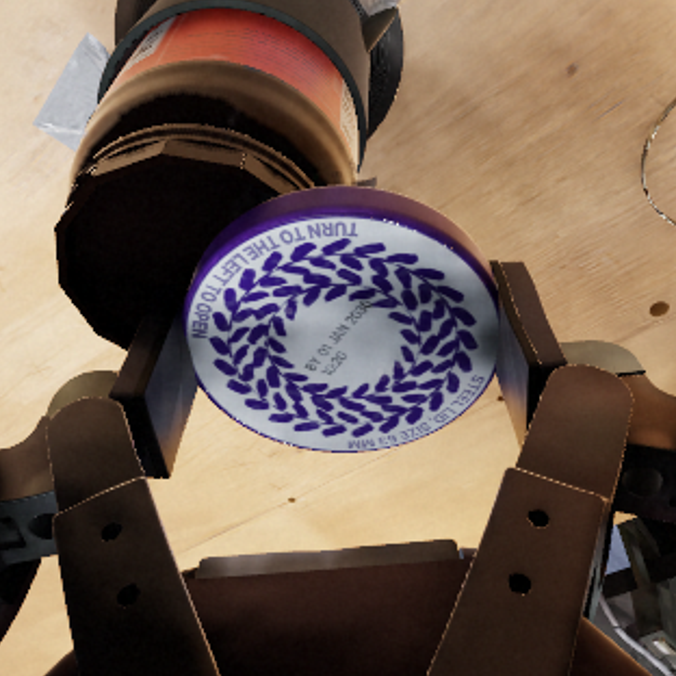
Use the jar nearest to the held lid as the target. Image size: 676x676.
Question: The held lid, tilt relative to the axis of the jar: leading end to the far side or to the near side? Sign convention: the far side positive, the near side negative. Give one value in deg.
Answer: 1
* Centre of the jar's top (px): (193, 277)
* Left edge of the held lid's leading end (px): (189, 295)
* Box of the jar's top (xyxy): [55, 155, 329, 373]
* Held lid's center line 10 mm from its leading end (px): (342, 349)
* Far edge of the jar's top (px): (186, 372)
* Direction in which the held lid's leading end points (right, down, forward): [0.01, -0.57, 0.82]
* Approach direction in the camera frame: [0.01, -0.59, 0.81]

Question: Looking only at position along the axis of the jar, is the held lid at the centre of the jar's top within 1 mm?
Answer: No
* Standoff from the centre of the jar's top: 4.9 mm
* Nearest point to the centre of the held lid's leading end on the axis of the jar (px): (189, 291)
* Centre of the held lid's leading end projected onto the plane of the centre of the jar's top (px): (343, 302)
